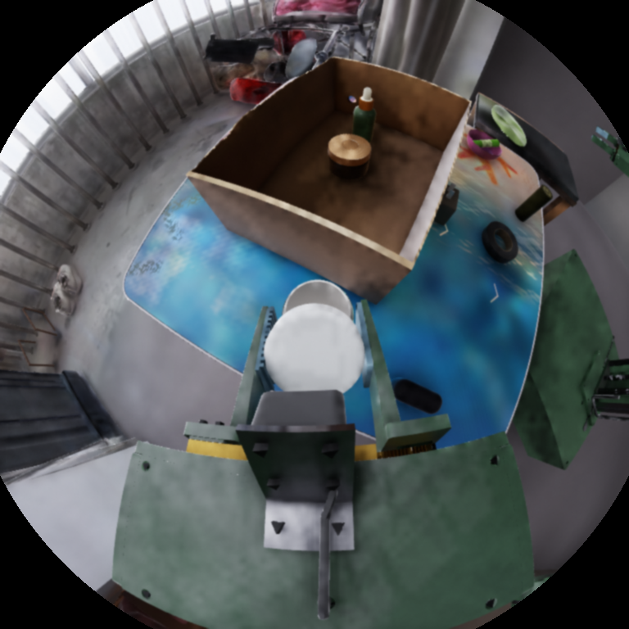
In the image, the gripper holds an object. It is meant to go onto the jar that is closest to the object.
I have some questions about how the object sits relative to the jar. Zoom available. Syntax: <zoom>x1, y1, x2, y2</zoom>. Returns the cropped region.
<zoom>230, 230, 460, 460</zoom>
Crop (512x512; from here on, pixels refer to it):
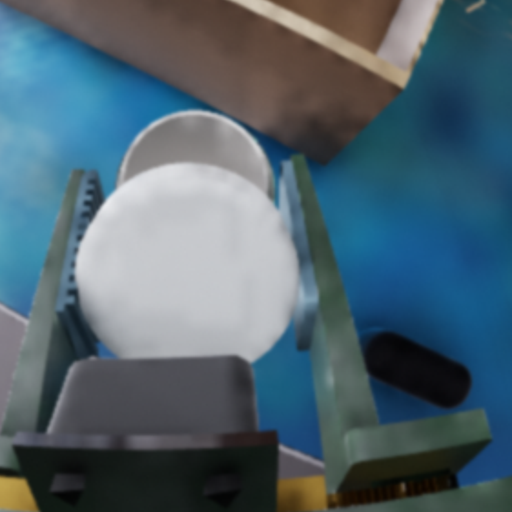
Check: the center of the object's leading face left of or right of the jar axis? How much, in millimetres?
0.4 mm left
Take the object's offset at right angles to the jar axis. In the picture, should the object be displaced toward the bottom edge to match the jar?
No
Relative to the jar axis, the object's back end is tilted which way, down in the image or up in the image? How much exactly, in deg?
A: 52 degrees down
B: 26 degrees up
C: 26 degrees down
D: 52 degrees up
C
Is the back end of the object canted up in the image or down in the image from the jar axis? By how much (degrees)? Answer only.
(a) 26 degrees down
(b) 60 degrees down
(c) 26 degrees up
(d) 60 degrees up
a
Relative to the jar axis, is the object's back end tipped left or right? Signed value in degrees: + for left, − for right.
0
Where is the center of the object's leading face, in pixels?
(189, 262)
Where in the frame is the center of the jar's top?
(193, 181)
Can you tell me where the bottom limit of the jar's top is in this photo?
(193, 257)
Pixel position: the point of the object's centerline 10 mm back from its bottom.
(187, 279)
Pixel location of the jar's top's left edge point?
(118, 182)
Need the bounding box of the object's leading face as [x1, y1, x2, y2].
[88, 161, 290, 348]
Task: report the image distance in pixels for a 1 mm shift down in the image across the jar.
3.4
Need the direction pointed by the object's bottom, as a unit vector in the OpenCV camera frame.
[0.04, -0.26, 0.96]
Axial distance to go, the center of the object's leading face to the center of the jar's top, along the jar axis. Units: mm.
Can't tell exactly from nearly end-on: roughly 8 to 24 mm. A side view would settle it.
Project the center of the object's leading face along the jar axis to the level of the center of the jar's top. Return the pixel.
(192, 265)
